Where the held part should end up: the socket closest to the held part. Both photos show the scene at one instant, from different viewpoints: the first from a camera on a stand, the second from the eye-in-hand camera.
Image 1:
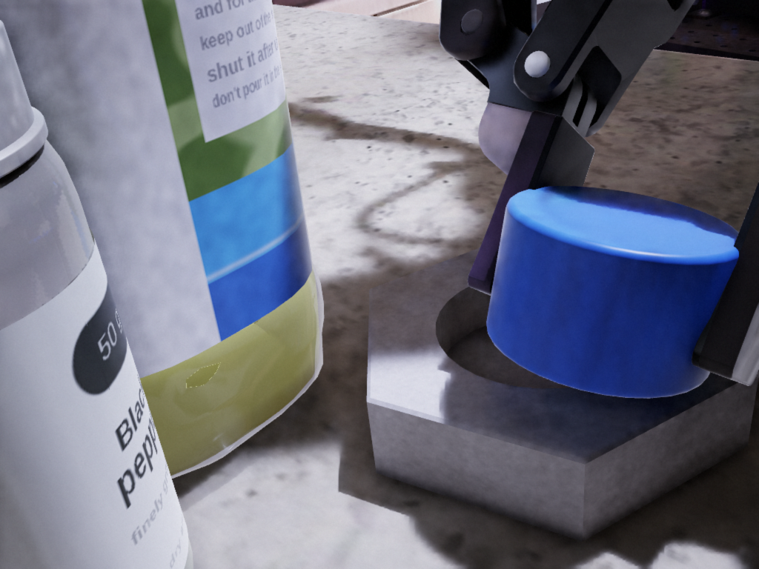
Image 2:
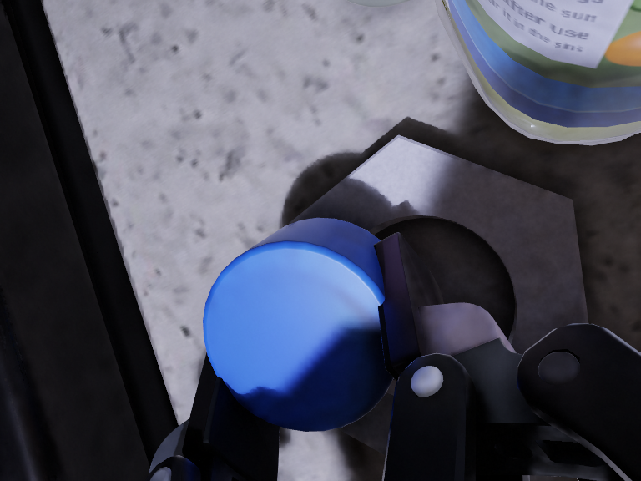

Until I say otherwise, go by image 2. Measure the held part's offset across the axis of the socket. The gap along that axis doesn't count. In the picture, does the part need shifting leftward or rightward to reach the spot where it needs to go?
It needs shifting rightward.
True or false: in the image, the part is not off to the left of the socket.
False
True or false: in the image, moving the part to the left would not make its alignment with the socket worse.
False
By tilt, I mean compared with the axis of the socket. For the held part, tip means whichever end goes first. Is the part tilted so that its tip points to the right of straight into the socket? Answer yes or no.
no
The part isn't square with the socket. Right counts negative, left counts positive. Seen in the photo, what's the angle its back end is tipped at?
-3°
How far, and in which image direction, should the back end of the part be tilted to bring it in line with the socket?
3° to the left
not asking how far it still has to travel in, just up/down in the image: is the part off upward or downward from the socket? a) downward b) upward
b
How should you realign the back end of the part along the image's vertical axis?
Tilt it up
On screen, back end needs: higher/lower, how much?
Higher, 14°
